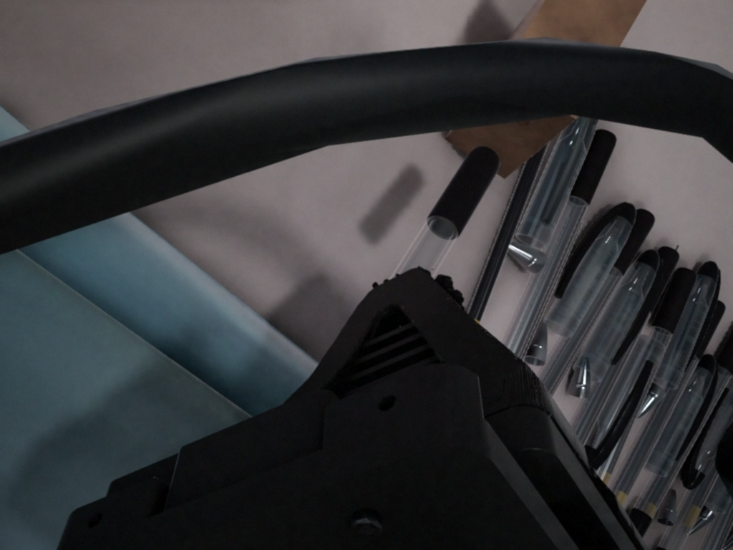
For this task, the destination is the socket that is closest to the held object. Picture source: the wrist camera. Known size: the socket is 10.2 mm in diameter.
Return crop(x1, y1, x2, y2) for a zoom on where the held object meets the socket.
crop(390, 80, 630, 320)
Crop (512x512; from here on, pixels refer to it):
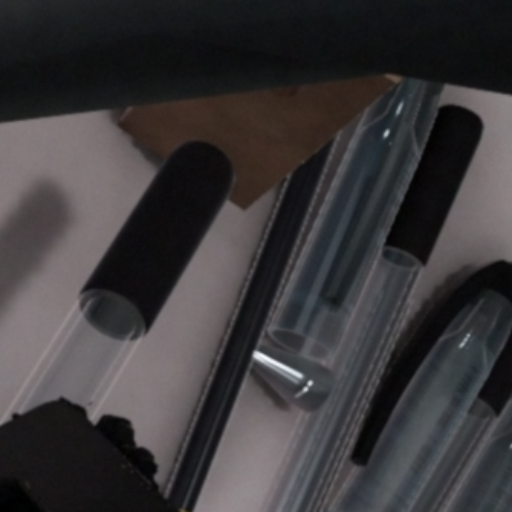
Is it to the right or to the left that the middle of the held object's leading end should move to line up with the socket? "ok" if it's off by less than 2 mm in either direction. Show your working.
Leading end at (206, 163), socket at (265, 71)
Gap along the axis ≈ 15.9 mm
Pushed straight in, it lands at (263, 69)
Its miss has a component of 2.5 px to the left
Scale that way ≈ 7.55 px/mm
Offset = 2.5 / 7.55 = 0.3 mm
Answer: ok
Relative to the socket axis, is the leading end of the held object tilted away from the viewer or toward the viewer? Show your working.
If it were straight, the held object would be seen about 65° from end-on
It's seen about 48° from end-on
Its tail end leans 65 - 48 = 17° toward the viewer, so its leading end points away from the viewer
Answer: Away
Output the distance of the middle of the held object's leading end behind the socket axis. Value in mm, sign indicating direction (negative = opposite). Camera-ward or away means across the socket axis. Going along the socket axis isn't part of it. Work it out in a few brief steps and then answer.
Leading end at (206, 163), socket at (265, 71)
Gap along the axis ≈ 15.9 mm
Pushed straight in, it lands at (263, 69)
Its miss has a component of 1.7 px toward the viewer
Scale that way ≈ 3.72 px/mm
Offset = 1.7 / 3.72 = 0.5 mm
Answer: -0.5
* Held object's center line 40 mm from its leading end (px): (71, 381)
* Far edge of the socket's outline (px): (255, 87)
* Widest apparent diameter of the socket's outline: 78 px
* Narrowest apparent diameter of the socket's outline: 38 px
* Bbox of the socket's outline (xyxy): [230, 46, 300, 96]
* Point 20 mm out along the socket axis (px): (192, 190)
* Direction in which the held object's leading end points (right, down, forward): [0.47, -0.72, 0.51]
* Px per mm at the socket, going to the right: 7.5
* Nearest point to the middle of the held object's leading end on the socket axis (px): (207, 166)
